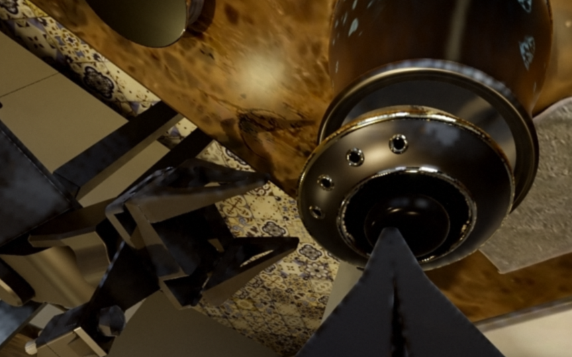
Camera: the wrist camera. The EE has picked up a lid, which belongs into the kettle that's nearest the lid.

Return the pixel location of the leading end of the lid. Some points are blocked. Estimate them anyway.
(402, 182)
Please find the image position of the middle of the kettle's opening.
(420, 171)
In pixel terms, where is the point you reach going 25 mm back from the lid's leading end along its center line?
(406, 229)
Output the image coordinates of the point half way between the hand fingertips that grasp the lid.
(390, 241)
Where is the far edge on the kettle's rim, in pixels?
(409, 236)
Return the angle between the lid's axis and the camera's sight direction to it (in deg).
40 deg
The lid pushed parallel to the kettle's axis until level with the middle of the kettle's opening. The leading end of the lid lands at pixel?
(404, 170)
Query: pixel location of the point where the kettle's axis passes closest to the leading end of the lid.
(419, 183)
